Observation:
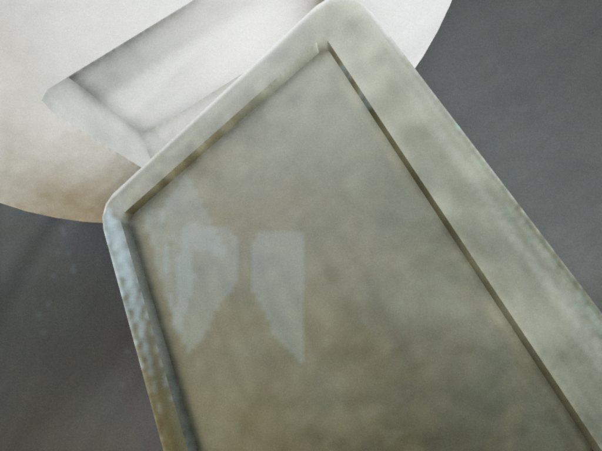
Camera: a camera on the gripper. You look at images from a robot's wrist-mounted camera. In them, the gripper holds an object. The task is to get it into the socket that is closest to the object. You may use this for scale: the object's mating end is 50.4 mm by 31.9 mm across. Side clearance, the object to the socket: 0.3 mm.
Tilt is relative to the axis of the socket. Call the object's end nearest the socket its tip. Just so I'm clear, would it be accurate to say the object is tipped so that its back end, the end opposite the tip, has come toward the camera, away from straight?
Yes
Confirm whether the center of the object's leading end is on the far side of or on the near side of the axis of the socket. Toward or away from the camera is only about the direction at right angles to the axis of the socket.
far side
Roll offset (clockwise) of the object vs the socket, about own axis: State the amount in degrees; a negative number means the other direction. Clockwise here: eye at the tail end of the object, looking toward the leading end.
-16.0
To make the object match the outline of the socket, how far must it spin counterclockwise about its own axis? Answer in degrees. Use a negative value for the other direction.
-16.0
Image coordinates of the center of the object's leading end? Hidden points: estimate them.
[260, 141]
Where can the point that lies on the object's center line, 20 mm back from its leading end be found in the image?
[309, 238]
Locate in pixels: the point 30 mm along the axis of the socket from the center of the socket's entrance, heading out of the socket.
[294, 214]
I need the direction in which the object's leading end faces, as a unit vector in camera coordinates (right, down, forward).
[-0.41, -0.83, 0.38]
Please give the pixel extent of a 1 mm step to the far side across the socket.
4.2
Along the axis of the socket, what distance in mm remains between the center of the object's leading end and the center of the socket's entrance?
13.9 mm
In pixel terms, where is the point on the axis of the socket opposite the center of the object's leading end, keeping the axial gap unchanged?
[255, 135]
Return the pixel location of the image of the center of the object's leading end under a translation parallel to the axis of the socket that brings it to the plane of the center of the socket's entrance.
[231, 83]
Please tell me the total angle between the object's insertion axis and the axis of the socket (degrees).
2.0°
